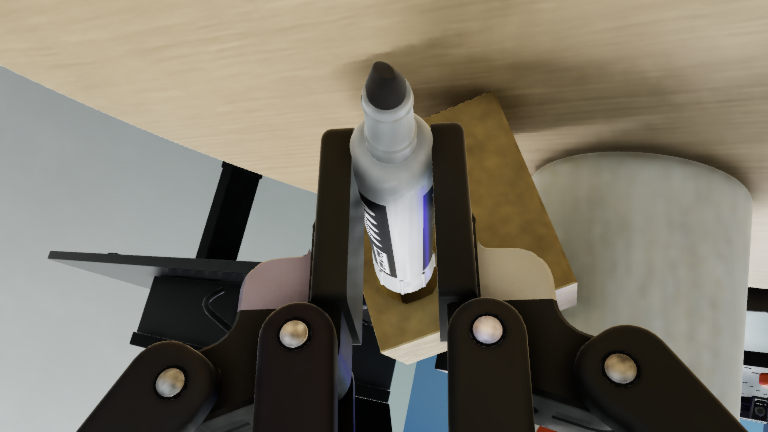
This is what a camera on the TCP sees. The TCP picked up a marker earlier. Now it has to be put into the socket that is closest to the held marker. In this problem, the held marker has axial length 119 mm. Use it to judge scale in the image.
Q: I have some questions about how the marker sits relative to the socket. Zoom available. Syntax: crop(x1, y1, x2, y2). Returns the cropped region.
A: crop(250, 160, 460, 370)
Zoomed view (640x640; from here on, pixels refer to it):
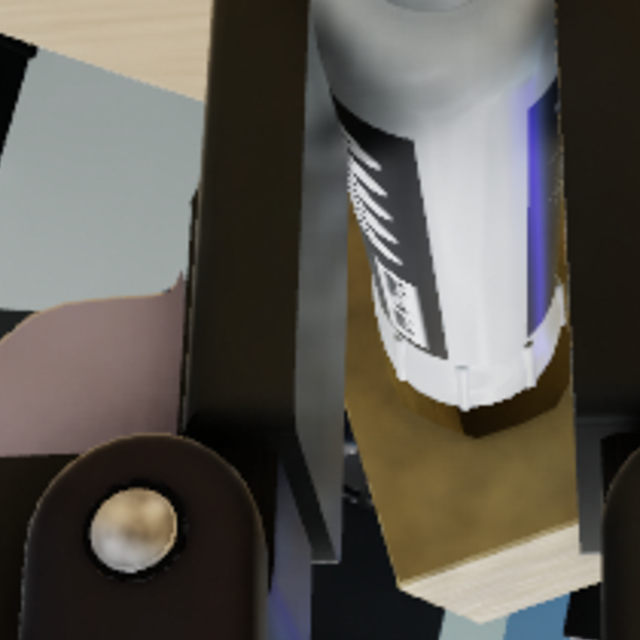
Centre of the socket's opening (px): (482, 329)
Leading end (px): (470, 318)
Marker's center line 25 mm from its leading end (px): (464, 252)
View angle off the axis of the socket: 19.2°
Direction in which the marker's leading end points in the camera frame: [0.05, 0.32, 0.95]
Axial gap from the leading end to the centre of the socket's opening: 7 mm
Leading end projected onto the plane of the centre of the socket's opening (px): (484, 333)
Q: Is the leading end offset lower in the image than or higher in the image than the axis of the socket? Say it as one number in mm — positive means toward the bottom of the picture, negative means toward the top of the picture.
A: 0
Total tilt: 12.3°
